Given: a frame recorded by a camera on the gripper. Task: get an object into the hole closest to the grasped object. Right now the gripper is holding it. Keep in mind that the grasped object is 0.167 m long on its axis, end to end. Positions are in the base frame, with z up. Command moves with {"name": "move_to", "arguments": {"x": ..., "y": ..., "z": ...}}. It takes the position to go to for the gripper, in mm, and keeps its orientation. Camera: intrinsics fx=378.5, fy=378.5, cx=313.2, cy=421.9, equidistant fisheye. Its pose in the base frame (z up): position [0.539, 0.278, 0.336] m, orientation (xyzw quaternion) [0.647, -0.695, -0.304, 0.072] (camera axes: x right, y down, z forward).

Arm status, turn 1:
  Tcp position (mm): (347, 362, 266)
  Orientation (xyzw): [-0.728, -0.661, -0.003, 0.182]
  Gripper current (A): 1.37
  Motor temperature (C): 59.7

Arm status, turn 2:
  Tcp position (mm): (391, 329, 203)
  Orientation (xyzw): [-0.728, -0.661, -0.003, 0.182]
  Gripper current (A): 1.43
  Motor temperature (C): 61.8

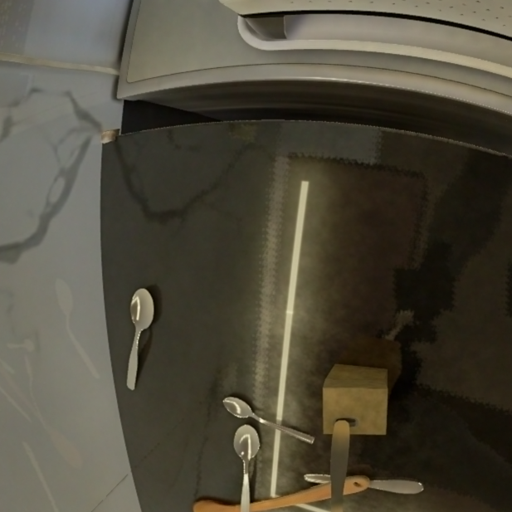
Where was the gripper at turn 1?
(347, 362, 266)

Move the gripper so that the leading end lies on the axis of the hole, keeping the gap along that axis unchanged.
{"name": "move_to", "arguments": {"x": 388, "y": 326, "z": 203}}

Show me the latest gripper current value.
1.43 A
